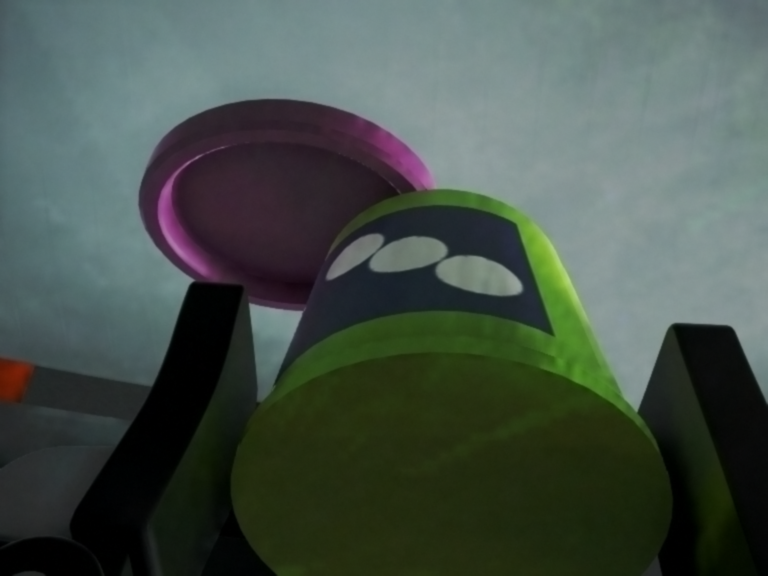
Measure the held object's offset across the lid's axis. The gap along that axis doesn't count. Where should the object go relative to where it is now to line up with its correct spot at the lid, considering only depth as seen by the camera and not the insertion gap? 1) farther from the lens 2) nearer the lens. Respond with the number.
1
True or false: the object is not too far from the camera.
True
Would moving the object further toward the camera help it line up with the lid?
No
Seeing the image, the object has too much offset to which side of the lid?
The right
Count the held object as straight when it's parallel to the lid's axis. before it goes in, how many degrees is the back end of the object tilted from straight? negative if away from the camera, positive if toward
+21°
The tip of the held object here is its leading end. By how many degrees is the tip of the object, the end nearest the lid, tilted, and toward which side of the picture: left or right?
3° to the right
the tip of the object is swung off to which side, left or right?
right
